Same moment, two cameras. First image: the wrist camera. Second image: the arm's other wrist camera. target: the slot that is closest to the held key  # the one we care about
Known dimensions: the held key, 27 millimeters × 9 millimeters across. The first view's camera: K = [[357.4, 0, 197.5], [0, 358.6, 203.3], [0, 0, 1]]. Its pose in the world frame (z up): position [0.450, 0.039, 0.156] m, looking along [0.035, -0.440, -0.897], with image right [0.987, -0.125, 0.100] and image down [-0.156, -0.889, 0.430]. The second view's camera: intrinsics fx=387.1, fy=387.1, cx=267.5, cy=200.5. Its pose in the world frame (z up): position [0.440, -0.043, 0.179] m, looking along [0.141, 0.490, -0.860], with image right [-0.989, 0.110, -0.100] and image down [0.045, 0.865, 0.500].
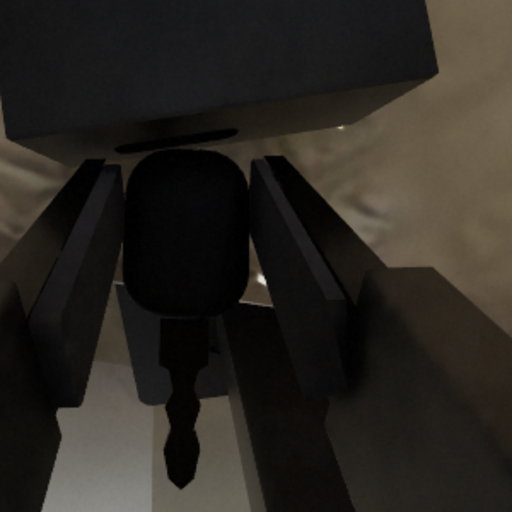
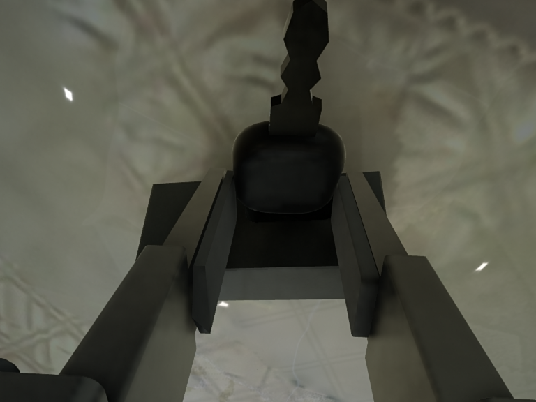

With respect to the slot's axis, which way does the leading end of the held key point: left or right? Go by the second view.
left

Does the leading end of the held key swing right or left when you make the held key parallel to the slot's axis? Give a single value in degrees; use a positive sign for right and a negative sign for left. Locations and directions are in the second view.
9

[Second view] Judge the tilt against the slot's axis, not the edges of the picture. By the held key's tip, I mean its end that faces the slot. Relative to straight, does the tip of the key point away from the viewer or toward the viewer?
away

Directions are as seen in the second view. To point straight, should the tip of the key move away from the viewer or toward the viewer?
toward

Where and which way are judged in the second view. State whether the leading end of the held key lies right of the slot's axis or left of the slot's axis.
left
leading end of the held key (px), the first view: (188, 150)
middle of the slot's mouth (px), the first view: (176, 141)
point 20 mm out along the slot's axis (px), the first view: (190, 230)
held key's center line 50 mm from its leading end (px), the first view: (182, 389)
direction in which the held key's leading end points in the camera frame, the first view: [0.02, -0.99, 0.14]
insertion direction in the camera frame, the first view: [-0.16, -0.99, 0.04]
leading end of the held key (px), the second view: (281, 203)
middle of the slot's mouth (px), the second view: (290, 206)
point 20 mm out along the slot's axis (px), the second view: (282, 167)
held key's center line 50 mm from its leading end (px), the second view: (299, 84)
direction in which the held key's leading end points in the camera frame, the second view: [-0.04, 0.44, 0.90]
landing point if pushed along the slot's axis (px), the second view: (282, 207)
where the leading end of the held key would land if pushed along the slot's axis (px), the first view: (187, 140)

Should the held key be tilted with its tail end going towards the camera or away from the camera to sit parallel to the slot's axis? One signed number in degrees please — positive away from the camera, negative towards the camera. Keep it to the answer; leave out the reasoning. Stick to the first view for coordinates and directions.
6

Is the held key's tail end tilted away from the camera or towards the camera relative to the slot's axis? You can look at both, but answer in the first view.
towards
